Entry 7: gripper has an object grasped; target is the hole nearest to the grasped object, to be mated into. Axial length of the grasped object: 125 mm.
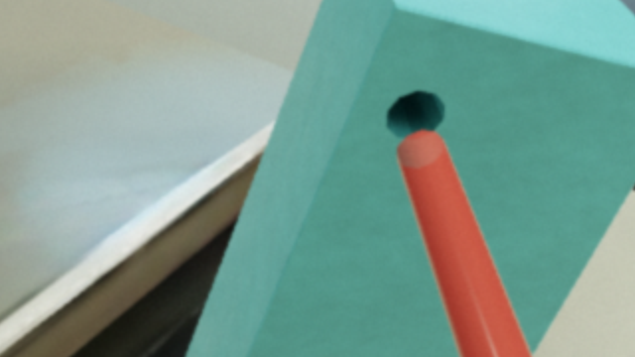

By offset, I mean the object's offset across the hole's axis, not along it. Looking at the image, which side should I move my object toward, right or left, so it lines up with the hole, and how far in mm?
Right, 1 mm
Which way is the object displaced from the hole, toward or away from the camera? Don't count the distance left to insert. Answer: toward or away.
away
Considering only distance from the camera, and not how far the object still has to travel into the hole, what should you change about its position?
Move it closer to the camera
